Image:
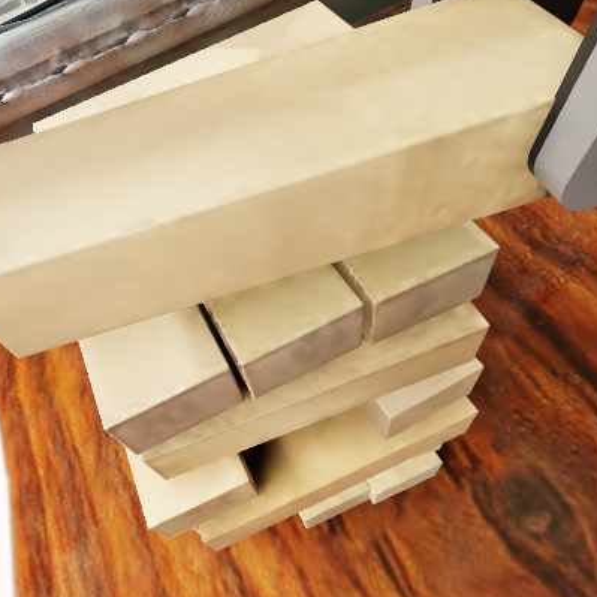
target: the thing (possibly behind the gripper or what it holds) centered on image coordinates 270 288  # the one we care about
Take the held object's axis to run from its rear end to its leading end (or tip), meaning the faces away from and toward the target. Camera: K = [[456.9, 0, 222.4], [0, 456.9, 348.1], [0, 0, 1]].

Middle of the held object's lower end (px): [263, 216]
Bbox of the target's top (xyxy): [191, 221, 364, 367]
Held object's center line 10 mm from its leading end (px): [253, 156]
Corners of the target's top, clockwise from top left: [191, 267], [306, 221], [364, 313], [228, 367]
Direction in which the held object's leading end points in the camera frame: [0.19, 0.51, 0.84]
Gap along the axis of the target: 22.5 mm
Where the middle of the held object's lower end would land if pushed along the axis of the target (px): [280, 306]
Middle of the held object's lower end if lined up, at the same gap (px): [250, 196]
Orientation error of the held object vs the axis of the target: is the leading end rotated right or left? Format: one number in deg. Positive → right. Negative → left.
-2
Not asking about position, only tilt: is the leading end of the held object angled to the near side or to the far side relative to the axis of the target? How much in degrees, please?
0°
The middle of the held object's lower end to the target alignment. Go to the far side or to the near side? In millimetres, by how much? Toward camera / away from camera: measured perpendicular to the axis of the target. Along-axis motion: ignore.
4.6 mm to the far side
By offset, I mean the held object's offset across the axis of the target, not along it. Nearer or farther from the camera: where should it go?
farther
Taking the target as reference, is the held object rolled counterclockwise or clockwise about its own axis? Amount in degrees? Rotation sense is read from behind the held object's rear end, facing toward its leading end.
5° clockwise
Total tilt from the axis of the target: 2°
